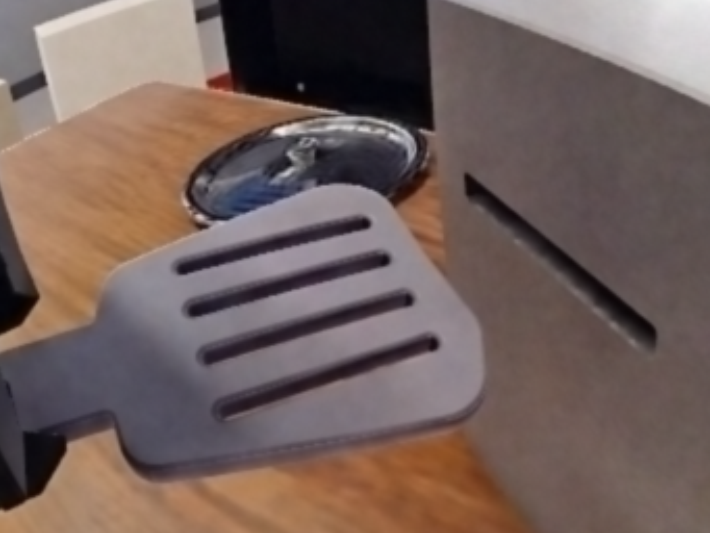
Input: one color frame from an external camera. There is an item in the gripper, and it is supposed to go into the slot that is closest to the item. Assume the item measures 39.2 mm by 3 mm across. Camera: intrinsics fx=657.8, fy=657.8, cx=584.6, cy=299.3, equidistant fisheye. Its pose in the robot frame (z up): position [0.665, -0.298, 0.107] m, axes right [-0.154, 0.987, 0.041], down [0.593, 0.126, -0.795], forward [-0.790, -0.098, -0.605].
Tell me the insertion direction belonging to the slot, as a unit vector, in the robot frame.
[-0.70, 0.71, 0.00]
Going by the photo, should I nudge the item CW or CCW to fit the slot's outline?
Nudge it 13° CCW.
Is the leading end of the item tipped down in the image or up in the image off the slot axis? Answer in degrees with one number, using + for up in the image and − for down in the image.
-4
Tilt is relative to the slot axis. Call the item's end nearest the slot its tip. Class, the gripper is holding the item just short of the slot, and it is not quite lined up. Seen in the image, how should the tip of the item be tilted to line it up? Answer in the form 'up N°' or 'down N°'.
up 4°
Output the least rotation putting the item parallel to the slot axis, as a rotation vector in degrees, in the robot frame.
[4, 4, -1]
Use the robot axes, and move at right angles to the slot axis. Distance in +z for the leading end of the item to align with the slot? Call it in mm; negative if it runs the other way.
2.4
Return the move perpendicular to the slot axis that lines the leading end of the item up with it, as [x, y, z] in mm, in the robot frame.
[3.9, 3.9, 2.4]
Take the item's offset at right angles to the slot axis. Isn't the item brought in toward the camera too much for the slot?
No
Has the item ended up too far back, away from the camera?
Yes
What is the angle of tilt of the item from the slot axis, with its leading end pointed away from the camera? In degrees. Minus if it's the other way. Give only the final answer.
4
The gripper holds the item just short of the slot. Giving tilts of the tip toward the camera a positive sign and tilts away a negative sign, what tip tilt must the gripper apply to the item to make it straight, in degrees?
+4°
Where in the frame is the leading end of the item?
x=443, y=273
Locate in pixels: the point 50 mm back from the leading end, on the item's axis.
x=26, y=395
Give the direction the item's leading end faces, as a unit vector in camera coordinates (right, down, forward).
[0.79, -0.26, 0.55]
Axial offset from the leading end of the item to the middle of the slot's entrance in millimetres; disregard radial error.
10.6 mm
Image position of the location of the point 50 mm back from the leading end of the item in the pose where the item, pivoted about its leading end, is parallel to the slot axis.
x=45, y=424
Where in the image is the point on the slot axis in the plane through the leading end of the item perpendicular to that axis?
x=462, y=279
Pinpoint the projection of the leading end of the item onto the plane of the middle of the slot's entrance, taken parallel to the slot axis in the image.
x=519, y=247
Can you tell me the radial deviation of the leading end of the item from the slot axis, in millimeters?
6.0 mm
